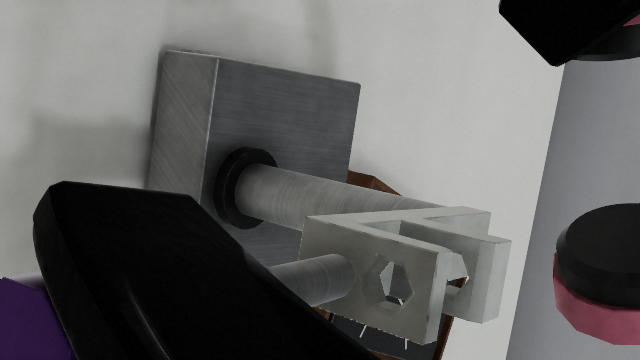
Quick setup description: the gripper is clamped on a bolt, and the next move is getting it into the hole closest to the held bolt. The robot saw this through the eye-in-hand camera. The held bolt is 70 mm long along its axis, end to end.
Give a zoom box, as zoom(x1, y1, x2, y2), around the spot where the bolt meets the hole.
zoom(240, 170, 430, 360)
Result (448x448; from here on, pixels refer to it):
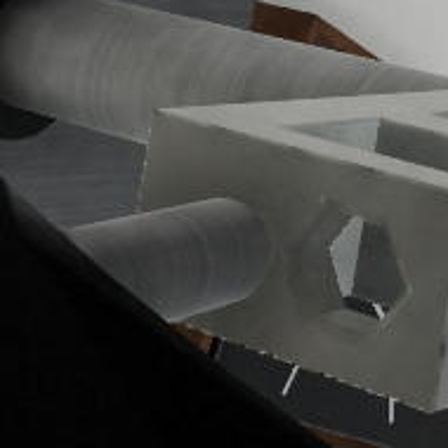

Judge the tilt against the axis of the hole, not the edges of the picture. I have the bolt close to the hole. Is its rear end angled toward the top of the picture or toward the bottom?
Bottom

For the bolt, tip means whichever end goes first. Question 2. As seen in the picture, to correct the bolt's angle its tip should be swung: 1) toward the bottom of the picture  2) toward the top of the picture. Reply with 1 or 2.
1

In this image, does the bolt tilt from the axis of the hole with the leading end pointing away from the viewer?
Yes

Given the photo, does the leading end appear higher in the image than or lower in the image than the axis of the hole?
Higher

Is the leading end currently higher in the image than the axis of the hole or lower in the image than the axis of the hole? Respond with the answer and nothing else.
Higher

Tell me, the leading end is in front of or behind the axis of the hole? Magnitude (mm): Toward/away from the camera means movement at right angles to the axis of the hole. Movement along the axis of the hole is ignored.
2.0 mm behind

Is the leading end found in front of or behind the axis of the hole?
Behind

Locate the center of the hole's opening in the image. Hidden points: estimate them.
[343, 271]

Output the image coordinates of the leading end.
[242, 245]

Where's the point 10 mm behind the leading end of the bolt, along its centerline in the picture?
[176, 262]

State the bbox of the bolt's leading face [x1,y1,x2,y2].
[205, 201, 281, 288]

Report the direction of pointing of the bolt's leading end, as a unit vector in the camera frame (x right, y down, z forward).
[0.51, -0.02, 0.86]

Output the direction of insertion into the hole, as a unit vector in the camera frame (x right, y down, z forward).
[0.59, 0.00, 0.81]

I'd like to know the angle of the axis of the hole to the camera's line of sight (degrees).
32

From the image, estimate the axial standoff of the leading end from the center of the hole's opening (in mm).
10.4

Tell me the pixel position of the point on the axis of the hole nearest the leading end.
[273, 287]

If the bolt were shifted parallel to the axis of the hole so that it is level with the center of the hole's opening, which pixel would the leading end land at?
[314, 232]
